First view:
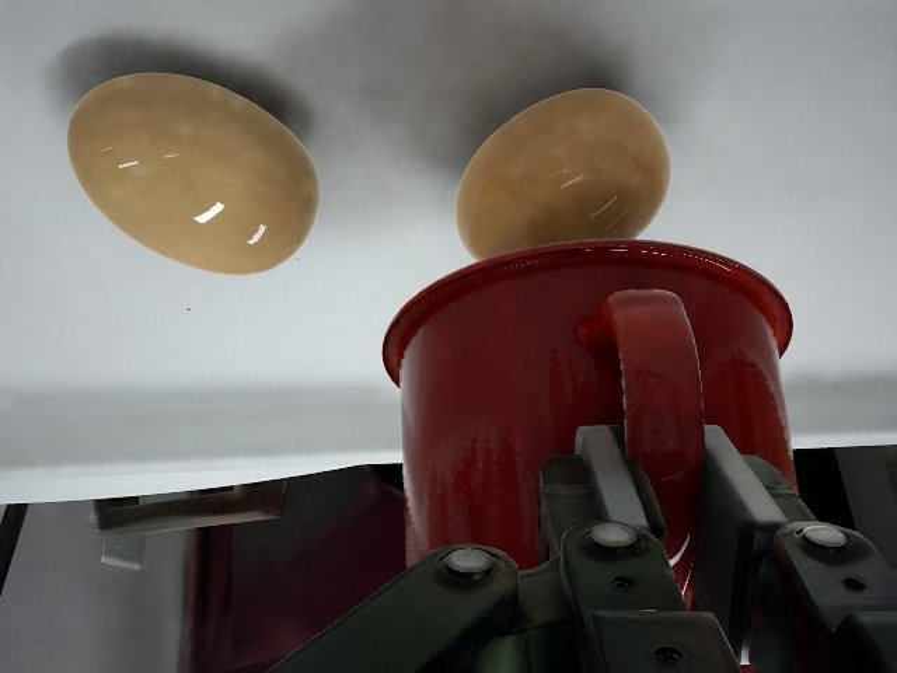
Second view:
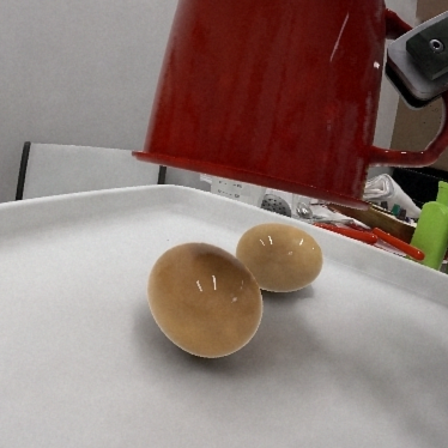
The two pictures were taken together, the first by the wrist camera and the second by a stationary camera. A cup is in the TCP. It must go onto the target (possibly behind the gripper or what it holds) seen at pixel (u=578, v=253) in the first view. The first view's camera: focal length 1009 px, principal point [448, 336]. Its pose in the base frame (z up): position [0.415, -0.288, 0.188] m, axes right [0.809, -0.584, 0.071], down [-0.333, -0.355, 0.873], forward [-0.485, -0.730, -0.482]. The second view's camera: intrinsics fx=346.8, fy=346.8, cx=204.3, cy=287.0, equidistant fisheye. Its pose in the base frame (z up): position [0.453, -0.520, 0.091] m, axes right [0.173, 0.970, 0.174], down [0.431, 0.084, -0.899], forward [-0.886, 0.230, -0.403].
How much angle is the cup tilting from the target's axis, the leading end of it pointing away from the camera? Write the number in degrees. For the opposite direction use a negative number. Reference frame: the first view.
-1
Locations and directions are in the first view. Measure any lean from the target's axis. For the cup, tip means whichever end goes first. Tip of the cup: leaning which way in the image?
Right
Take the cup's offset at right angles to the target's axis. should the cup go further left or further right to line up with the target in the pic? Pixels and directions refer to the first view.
further right
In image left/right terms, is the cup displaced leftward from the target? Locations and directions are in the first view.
Yes
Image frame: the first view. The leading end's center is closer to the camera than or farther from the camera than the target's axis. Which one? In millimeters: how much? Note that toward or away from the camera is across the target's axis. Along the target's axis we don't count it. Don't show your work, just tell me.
closer, 9.5 mm
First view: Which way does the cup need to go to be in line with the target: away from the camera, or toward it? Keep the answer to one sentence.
It needs to go away from the camera.
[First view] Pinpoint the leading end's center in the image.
[581, 341]
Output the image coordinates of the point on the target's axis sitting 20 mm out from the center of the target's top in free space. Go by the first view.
[589, 322]
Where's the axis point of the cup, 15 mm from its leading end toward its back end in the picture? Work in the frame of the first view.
[586, 401]
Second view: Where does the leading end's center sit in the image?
[252, 181]
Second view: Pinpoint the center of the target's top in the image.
[213, 250]
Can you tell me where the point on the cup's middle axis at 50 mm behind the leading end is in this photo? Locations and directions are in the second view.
[276, 59]
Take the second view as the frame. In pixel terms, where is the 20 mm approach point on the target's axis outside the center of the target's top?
[222, 201]
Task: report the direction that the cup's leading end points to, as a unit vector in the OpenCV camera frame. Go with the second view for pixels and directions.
[-0.18, 0.92, 0.35]
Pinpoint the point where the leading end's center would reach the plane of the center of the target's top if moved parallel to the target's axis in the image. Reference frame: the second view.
[237, 254]
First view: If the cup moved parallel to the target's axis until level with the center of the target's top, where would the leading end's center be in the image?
[564, 234]
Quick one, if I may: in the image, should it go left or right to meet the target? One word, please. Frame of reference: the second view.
left
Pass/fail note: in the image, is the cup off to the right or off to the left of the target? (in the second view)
Off to the right
